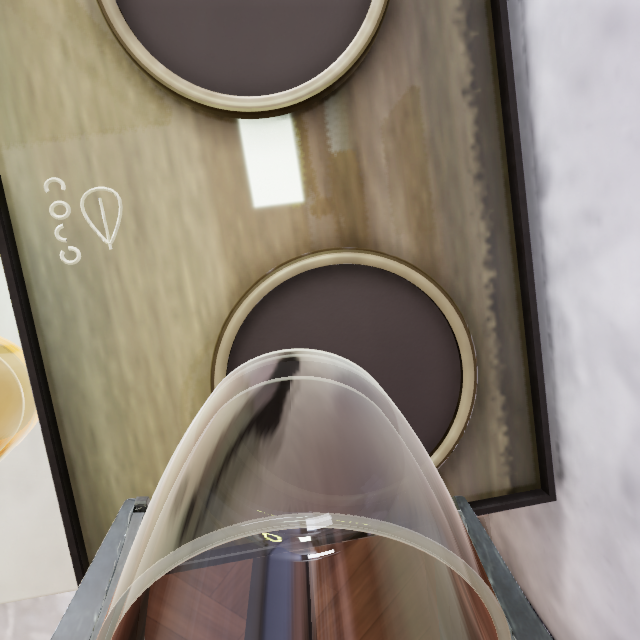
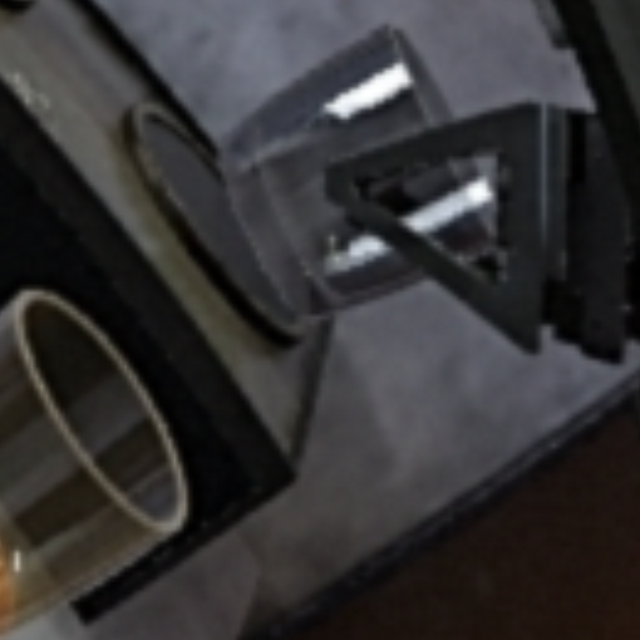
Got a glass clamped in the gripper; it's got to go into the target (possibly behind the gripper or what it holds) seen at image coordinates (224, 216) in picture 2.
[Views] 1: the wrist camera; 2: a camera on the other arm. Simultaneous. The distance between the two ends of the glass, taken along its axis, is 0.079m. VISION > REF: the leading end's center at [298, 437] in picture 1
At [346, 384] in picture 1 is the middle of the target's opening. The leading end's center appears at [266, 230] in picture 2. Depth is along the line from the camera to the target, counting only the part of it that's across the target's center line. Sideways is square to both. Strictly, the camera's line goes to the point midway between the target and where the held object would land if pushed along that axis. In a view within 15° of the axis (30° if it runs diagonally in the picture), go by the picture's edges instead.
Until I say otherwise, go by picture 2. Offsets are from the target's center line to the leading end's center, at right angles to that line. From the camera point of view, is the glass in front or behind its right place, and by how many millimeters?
In front, 17 mm
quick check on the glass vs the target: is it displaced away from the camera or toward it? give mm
toward the camera, 17 mm
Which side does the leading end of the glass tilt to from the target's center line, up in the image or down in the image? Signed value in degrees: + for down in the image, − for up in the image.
-10
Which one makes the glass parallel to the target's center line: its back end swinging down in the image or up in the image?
Up
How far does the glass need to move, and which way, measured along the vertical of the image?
12 mm toward the top
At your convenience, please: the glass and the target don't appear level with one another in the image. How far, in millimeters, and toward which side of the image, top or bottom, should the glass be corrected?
Toward the top, 12 mm
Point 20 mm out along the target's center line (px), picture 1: [354, 402]
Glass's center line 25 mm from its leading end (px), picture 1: [300, 487]
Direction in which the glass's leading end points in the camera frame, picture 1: [-0.06, -0.32, 0.95]
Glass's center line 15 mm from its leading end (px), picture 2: [301, 211]
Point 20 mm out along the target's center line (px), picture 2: [262, 182]
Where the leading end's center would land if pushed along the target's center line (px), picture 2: [237, 255]
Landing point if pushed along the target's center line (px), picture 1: [297, 421]
